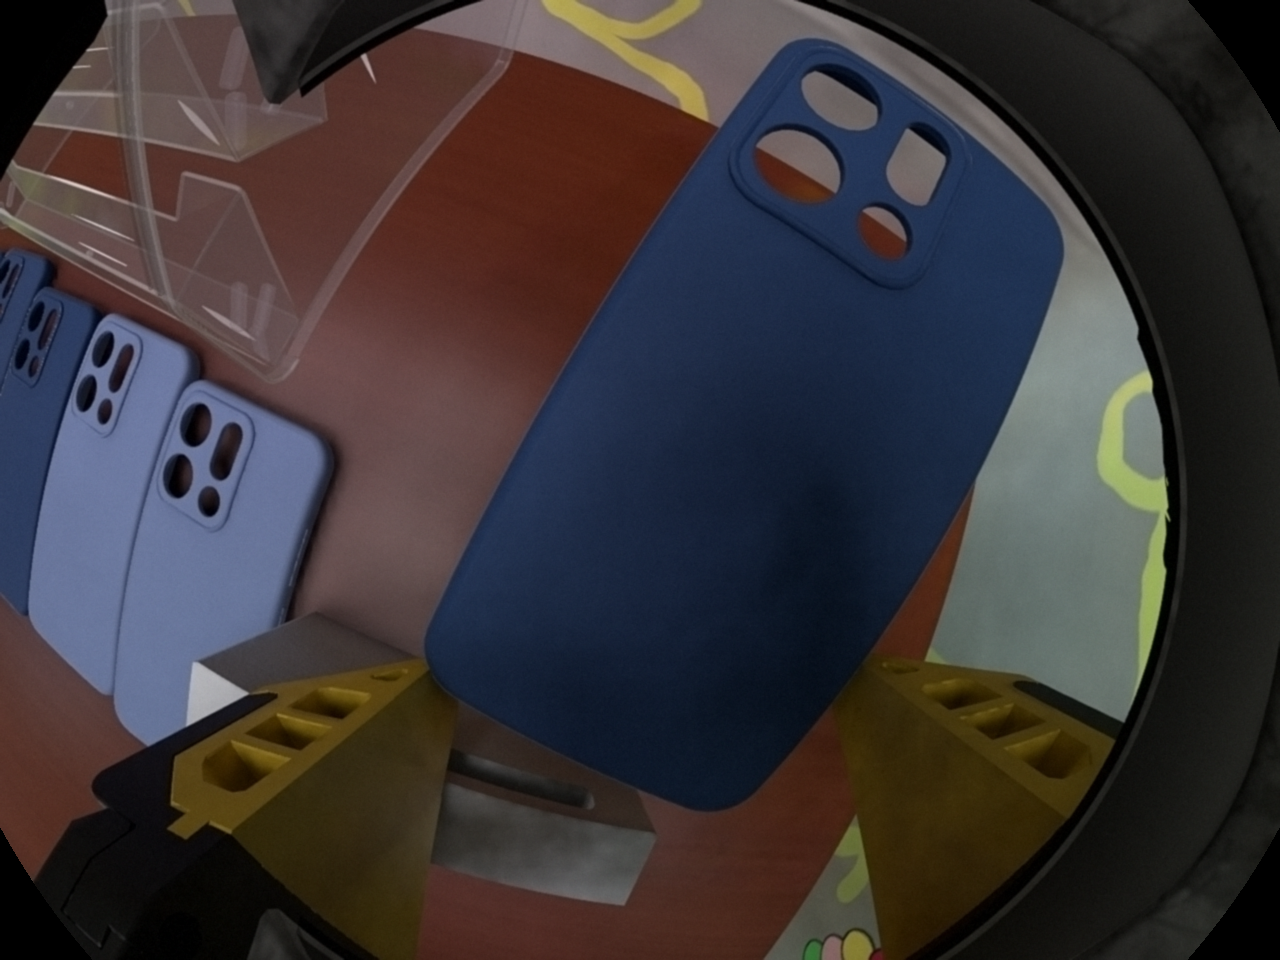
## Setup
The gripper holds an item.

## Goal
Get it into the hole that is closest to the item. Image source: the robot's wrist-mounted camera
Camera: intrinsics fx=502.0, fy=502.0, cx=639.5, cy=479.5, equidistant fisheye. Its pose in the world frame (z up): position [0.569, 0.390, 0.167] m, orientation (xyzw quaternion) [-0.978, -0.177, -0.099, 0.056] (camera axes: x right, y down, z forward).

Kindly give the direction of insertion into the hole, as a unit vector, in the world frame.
[0.00, -1.00, 0.00]

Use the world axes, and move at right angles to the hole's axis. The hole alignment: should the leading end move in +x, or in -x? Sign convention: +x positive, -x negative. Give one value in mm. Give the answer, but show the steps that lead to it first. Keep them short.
Move right ≈ -27.2 mm, along [1.00, 0.00, 0.10]
Move away from the camera ≈ 8.0 mm, along [0.10, 0.00, -1.00]
x: -27.2 × 1.0 + 8.0 × 0.1 = -26.4 mm
So: -26.4

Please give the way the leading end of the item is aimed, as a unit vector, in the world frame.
[-0.15, -0.95, -0.28]

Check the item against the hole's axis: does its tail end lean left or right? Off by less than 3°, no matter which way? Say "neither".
Right

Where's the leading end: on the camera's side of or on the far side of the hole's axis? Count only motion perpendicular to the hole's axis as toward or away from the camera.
Camera's side

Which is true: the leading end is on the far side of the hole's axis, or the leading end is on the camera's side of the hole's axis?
Camera's side

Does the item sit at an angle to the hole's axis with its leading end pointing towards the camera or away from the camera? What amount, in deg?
16° away

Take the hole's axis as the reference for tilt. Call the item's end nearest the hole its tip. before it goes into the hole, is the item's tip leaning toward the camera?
no

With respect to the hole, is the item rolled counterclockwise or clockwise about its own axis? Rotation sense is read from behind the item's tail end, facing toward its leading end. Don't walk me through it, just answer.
Clockwise

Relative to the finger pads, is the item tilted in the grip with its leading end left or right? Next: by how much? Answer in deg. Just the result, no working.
31° left

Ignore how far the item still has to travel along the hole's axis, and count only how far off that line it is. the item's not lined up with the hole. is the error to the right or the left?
to the right

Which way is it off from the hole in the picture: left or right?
Right

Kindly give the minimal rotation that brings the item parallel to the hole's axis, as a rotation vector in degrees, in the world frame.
[-17, 0, 8]
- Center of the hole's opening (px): (437, 754)
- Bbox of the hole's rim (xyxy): [286, 685, 593, 808]
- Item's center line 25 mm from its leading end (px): (638, 661)
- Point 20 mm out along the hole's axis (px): (460, 678)
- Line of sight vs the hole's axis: 61°
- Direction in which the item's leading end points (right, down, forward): [-0.51, 0.85, 0.11]
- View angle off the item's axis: 53°
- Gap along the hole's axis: 16.2 mm
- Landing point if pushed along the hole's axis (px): (551, 812)
